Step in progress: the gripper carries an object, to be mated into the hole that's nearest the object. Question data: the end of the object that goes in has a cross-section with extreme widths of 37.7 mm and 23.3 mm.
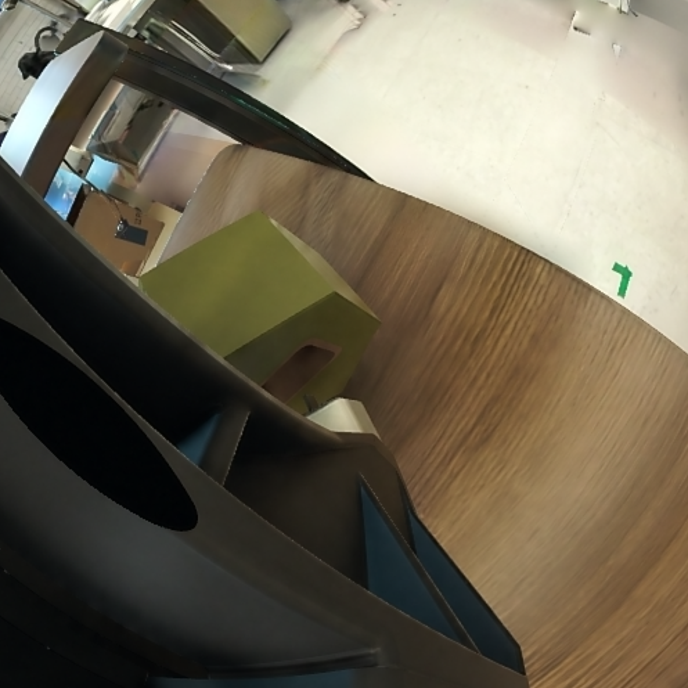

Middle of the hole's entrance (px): (282, 387)
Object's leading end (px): (293, 405)
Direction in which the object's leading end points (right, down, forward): [-0.40, -0.82, 0.41]
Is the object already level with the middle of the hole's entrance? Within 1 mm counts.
No
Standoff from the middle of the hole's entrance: 7.7 mm
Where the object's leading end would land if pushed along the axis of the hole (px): (281, 387)
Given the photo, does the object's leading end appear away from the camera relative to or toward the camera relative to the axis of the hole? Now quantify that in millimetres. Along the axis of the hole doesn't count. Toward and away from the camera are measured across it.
Toward, 0.2 mm
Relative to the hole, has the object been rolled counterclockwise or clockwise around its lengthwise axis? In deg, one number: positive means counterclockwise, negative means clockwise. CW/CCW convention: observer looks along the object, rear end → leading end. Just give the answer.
1
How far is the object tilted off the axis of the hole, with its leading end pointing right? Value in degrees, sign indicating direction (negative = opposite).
9
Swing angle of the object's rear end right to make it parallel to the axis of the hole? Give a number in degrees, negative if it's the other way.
9
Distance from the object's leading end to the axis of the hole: 0.4 mm
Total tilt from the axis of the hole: 9°
